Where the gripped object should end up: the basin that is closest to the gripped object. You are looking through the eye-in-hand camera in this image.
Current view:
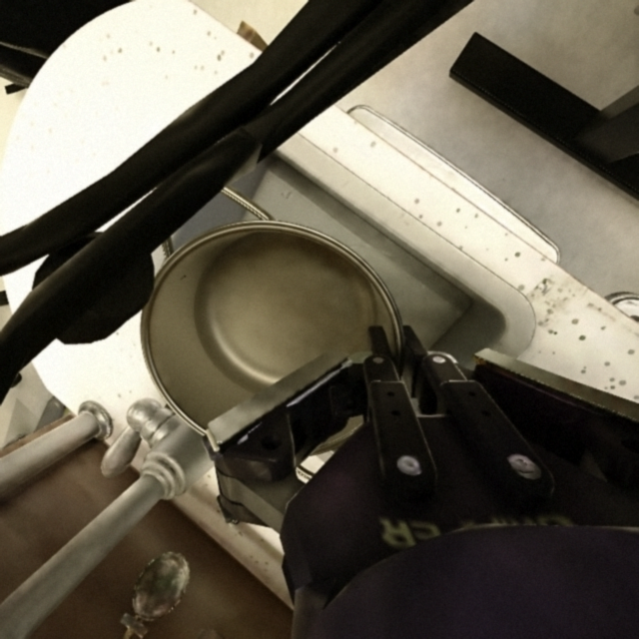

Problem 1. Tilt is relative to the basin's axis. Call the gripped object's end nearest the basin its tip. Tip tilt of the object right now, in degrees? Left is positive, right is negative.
+14°
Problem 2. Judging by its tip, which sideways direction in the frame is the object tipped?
Left
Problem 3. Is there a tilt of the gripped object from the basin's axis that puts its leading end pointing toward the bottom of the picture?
no
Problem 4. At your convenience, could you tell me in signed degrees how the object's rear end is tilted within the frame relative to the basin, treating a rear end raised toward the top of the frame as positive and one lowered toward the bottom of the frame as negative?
-5°
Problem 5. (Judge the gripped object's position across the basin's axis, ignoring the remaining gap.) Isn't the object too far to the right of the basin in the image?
No
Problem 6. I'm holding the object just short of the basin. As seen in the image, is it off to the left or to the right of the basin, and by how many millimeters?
To the left, 1.2 mm
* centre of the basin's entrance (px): (298, 309)
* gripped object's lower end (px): (288, 314)
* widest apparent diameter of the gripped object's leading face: 154 px
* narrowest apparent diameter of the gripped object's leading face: 142 px
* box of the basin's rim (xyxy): [145, 108, 520, 474]
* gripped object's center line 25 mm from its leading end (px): (282, 329)
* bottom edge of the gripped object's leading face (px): (291, 381)
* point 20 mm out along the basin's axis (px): (286, 317)
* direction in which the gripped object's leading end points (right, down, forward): [0.06, -0.36, 0.93]
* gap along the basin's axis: 13.8 mm
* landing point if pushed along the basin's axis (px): (296, 310)
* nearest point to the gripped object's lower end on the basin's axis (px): (290, 314)
